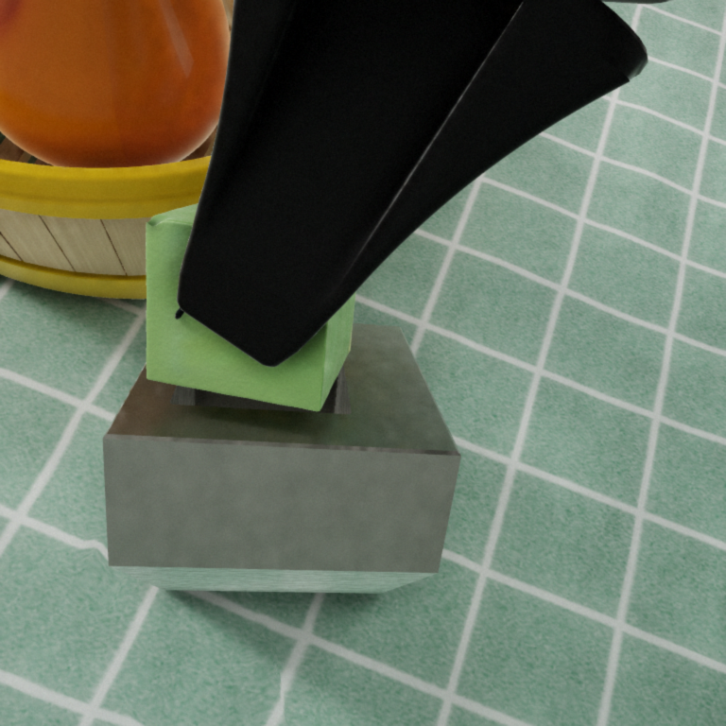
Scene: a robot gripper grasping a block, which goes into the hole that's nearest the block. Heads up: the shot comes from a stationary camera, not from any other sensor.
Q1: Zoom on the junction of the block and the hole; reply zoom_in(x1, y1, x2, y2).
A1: zoom_in(0, 220, 430, 650)
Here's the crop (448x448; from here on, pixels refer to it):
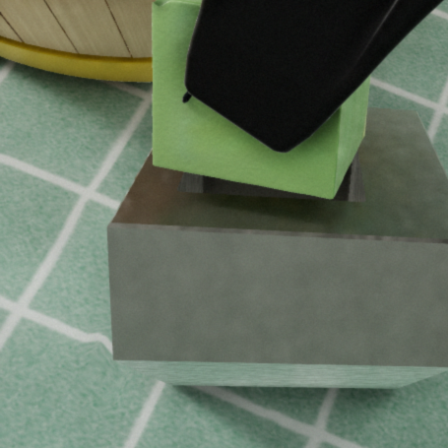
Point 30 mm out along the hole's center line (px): x=285, y=26
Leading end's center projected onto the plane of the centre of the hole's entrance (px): x=268, y=178
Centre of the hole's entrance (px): x=277, y=159
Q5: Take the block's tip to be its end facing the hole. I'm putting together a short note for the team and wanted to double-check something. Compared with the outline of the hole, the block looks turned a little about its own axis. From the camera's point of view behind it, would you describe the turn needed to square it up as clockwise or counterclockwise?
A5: Counterclockwise
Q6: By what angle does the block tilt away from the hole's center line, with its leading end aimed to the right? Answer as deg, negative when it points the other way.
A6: 0
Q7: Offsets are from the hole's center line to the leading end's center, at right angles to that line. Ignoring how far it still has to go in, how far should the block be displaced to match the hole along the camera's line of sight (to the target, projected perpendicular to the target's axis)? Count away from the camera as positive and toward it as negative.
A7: +10 mm
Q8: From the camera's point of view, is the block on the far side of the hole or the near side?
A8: The near side
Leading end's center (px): x=269, y=152
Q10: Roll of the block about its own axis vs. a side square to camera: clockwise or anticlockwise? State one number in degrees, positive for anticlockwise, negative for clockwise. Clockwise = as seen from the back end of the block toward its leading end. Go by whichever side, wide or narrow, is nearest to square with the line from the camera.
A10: -15
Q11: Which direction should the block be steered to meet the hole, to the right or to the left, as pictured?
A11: It should be steered to the right.
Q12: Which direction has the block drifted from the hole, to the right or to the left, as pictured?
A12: It has drifted to the left.
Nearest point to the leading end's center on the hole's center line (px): x=279, y=134
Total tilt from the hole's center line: 1°
